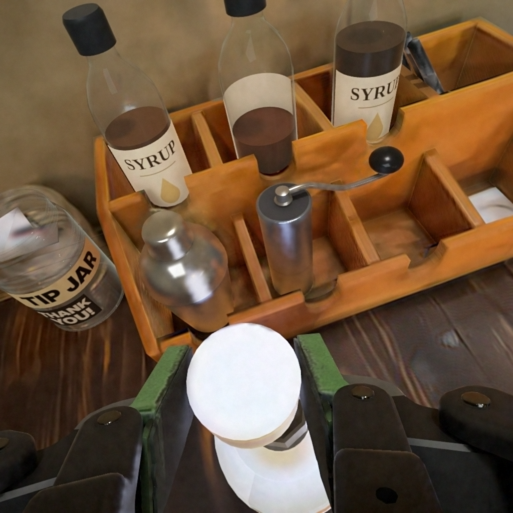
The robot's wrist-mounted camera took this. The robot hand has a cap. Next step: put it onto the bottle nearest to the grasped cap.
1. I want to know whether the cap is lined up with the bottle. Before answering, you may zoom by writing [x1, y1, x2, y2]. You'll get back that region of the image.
[160, 320, 350, 510]
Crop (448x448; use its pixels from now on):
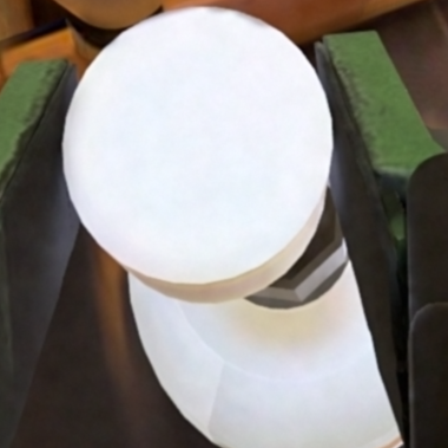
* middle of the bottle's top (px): (269, 202)
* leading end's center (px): (209, 170)
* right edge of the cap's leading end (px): (326, 168)
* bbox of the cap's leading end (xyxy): [93, 57, 325, 303]
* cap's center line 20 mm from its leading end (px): (195, 127)
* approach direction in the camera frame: [0.15, 0.56, 0.81]
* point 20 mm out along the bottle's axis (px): (255, 175)
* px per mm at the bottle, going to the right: 5.8
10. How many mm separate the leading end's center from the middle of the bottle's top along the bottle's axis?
Unclear when looking along the axis: probably 28 to 44 mm. A side view would help.
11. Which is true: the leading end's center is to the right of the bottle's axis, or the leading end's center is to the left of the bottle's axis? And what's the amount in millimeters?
left, 5.3 mm
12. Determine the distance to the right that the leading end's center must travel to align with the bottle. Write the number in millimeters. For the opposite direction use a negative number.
5.3
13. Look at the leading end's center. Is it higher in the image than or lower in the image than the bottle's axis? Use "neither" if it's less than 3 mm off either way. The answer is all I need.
neither
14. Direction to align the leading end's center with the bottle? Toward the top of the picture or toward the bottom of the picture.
up
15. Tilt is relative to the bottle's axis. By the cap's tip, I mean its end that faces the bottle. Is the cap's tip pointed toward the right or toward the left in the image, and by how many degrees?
Toward the left, 5°
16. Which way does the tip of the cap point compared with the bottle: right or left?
Left
